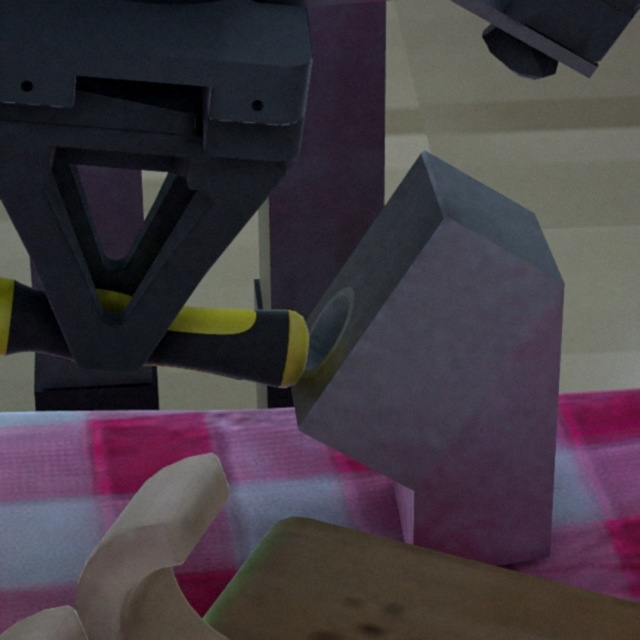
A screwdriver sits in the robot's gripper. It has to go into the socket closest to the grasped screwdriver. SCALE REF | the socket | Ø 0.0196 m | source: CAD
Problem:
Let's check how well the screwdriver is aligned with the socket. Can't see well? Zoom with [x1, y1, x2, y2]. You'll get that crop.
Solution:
[160, 200, 390, 430]
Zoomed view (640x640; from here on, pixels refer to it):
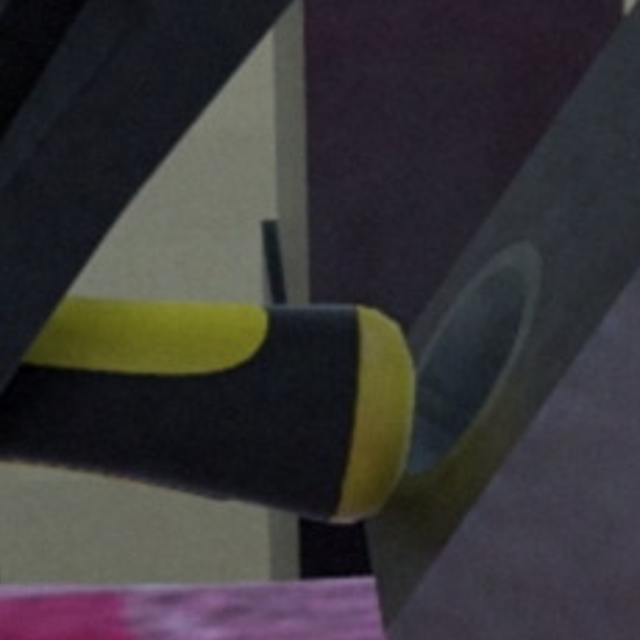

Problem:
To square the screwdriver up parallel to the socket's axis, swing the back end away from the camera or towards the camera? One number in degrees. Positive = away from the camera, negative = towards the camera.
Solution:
-9

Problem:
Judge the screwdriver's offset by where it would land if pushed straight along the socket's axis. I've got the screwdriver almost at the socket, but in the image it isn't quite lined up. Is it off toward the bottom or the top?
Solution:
bottom

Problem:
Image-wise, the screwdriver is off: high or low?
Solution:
Low

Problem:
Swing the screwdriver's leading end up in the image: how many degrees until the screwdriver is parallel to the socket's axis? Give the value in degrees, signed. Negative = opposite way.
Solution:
-21

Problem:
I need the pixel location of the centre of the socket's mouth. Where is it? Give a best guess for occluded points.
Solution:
[462, 368]

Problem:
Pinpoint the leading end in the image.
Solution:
[403, 421]

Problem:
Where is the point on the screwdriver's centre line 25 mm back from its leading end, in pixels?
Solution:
[109, 387]

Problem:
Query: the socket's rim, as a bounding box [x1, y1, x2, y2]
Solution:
[399, 265, 526, 472]

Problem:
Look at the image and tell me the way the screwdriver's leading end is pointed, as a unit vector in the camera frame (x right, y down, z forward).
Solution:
[0.98, 0.11, 0.15]

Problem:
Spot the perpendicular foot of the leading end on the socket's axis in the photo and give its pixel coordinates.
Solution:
[436, 354]

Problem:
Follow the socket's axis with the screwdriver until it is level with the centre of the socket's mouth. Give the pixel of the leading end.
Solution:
[429, 435]
